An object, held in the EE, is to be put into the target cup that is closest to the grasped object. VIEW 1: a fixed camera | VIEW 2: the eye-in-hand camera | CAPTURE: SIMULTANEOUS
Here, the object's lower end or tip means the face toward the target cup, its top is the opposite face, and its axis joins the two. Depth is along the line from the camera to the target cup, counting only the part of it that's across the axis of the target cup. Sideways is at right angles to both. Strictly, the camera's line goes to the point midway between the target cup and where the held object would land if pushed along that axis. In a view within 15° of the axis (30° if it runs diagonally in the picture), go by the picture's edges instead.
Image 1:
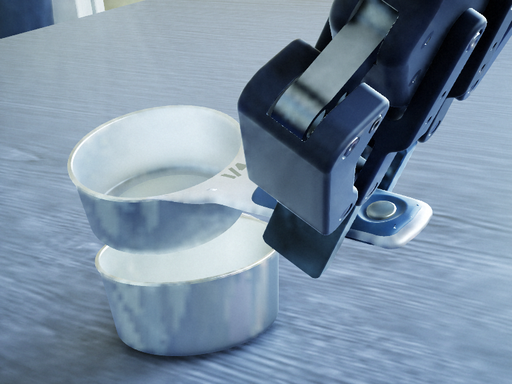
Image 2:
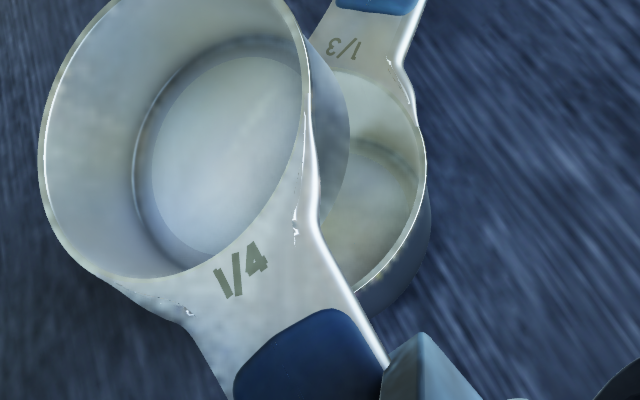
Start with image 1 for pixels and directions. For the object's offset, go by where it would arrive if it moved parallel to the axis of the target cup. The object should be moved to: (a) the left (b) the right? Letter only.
b

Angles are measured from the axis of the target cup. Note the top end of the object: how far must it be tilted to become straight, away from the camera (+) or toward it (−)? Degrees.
14.4°

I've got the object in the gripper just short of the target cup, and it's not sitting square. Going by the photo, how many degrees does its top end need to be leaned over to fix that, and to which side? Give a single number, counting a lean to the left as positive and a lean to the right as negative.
-2.7°

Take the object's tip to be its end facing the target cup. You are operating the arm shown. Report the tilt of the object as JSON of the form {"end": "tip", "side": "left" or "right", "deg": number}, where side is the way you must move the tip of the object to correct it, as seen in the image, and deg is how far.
{"end": "tip", "side": "left", "deg": 2.7}

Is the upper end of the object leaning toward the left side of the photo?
Yes

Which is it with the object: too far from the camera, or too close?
Too close to the camera, 2.1 mm.
